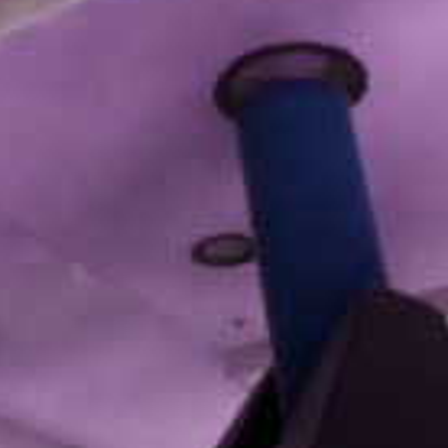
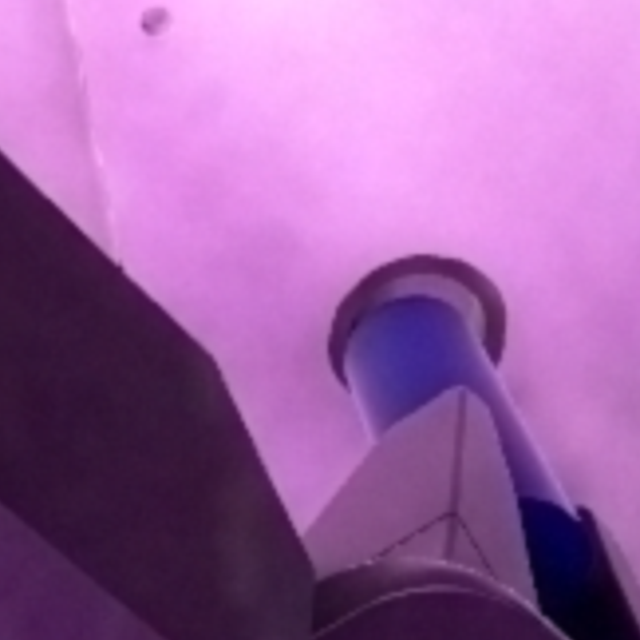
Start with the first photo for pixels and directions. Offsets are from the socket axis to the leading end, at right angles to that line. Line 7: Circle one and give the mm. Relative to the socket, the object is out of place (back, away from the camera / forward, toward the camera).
Forward, toward the camera, 1.8 mm

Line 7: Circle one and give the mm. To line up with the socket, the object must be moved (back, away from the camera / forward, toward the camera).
Back, away from the camera, 1.8 mm

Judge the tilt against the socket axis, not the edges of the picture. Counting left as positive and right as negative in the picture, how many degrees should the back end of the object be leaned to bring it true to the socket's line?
3.1°

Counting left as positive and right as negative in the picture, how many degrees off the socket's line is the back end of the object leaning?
-3.1°
